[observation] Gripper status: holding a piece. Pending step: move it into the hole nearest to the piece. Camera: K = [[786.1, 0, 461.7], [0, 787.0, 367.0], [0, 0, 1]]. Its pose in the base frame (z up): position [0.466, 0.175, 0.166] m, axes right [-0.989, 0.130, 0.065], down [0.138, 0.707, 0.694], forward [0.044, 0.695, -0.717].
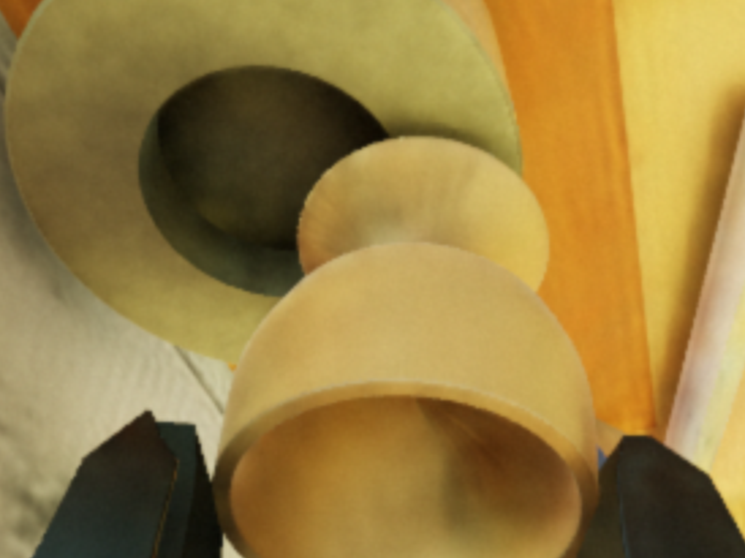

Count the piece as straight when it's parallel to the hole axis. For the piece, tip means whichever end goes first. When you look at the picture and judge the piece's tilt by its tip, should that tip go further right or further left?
The tip should go further left.
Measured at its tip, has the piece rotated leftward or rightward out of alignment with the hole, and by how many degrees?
Rightward, 4°
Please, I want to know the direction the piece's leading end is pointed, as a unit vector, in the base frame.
[-0.06, 0.03, -1.00]
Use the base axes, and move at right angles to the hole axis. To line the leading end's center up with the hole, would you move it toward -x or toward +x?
+x
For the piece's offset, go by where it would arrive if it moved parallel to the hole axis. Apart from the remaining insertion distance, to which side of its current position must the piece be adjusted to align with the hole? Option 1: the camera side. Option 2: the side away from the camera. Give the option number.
1
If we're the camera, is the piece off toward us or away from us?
away from us
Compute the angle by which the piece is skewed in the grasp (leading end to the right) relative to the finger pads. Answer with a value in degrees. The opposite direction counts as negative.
2
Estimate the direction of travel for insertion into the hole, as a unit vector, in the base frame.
[0.00, 0.00, -1.00]
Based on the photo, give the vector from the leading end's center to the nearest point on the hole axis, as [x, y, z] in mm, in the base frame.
[22.9, -12.5, 0.0]
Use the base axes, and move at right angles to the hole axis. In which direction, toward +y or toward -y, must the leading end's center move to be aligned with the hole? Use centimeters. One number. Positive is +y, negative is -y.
-1.25
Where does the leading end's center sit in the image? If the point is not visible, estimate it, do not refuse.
(424, 246)
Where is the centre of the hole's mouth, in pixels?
(276, 194)
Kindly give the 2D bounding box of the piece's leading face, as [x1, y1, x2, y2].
[301, 132, 546, 338]
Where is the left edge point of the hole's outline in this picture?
(139, 182)
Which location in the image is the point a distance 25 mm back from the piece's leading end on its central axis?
(418, 340)
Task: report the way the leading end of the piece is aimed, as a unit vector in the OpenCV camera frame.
[0.00, -0.68, 0.73]
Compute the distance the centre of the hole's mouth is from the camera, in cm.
13.8 cm
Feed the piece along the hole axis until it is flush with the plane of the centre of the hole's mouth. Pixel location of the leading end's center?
(423, 236)
